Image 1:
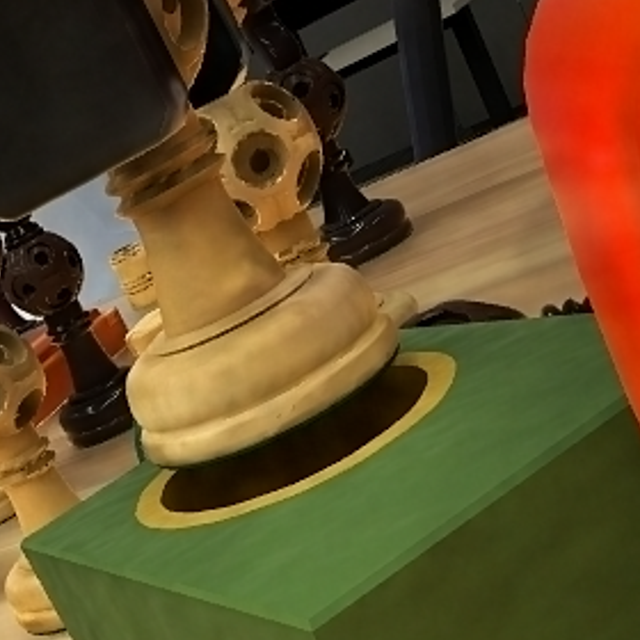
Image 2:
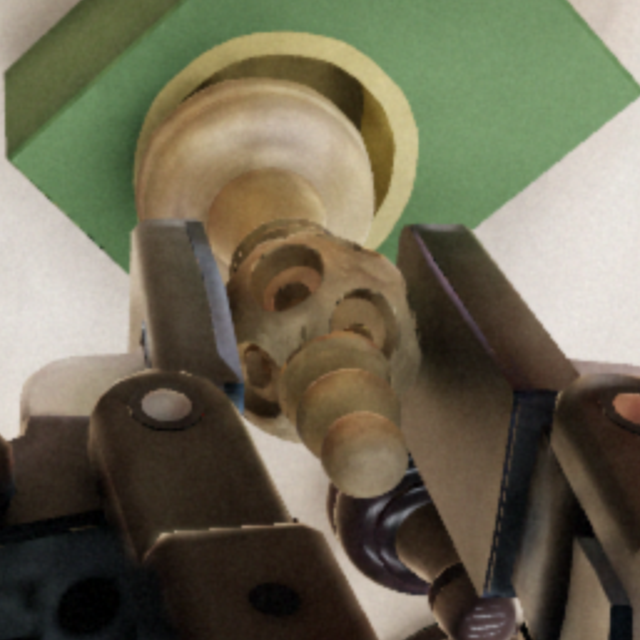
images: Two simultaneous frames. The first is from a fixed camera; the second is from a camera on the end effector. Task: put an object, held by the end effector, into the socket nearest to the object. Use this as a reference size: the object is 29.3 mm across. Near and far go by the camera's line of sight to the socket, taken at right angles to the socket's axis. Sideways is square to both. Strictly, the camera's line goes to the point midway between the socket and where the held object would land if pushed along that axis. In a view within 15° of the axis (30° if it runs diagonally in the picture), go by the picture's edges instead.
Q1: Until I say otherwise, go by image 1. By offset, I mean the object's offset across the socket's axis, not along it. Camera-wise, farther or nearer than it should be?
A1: Farther

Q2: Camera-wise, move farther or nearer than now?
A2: Nearer
